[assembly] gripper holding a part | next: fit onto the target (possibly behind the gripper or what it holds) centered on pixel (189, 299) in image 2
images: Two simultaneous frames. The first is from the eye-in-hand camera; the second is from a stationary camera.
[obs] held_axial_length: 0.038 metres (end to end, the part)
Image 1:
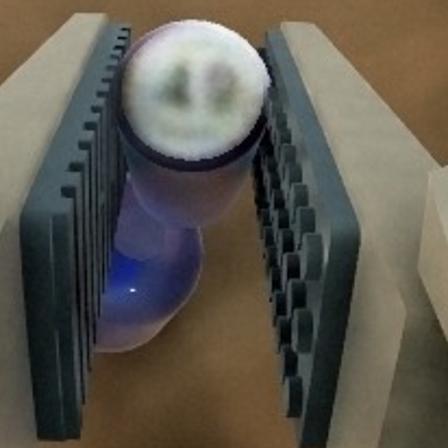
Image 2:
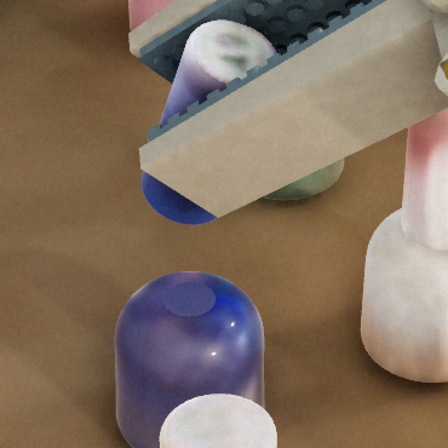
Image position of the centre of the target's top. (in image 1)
(138, 232)

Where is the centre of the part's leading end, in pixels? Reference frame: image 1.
(187, 173)

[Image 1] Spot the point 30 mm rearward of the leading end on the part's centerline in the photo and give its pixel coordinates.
(191, 113)

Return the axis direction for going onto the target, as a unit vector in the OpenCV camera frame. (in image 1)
[-0.31, 0.32, 0.90]

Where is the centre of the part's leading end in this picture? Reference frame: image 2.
(185, 190)

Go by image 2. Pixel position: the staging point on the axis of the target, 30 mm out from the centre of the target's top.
(187, 175)

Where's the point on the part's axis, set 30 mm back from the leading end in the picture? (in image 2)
(225, 83)

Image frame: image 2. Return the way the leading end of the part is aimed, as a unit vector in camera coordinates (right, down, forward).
[-0.35, 0.59, 0.72]

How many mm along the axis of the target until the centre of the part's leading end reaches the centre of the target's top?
25.2 mm

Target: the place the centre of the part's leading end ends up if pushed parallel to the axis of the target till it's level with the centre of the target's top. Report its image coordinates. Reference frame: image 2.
(186, 293)

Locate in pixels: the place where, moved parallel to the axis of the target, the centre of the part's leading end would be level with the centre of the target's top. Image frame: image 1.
(147, 231)

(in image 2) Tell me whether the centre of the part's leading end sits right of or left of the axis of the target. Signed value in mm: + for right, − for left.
-0.6

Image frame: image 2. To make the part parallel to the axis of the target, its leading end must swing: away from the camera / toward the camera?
Toward

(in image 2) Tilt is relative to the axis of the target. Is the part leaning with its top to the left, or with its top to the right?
Top to the right

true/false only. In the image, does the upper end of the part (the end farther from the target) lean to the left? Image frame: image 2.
false

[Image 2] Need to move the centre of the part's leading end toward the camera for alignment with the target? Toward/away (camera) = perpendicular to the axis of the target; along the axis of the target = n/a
Yes
